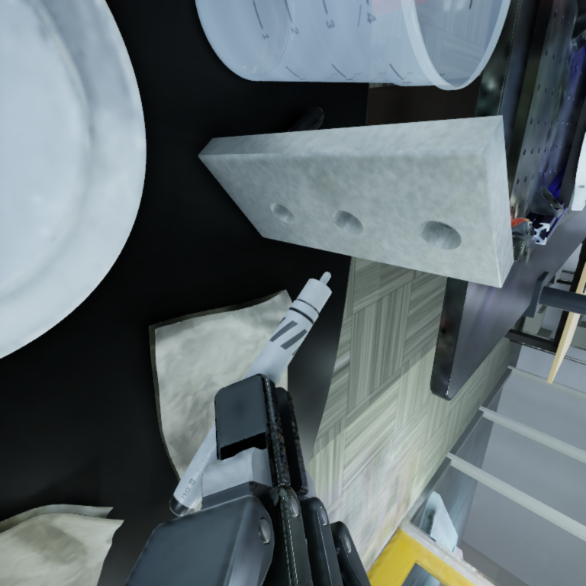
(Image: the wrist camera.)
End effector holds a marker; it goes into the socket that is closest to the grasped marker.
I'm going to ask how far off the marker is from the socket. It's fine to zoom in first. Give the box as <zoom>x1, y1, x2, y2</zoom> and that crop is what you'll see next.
<zoom>250, 180, 430, 360</zoom>
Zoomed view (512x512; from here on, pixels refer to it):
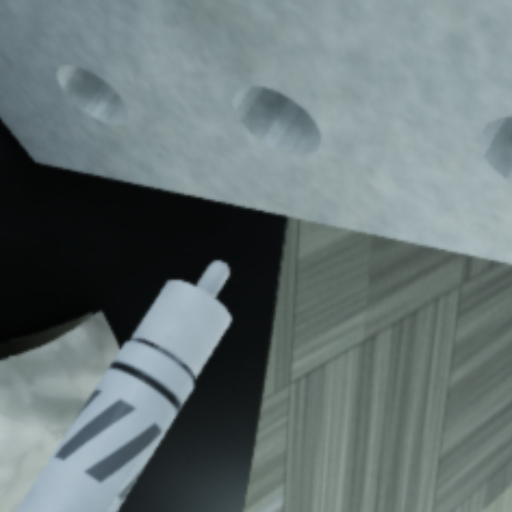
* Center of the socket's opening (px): [276, 121]
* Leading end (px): [223, 263]
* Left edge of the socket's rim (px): [234, 94]
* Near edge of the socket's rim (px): [290, 98]
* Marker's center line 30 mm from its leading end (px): [117, 430]
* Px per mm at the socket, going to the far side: 3.2
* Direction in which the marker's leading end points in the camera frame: [0.53, -0.80, 0.27]
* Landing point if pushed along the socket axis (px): [308, 132]
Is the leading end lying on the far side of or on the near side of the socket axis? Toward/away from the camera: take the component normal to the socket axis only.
Near side
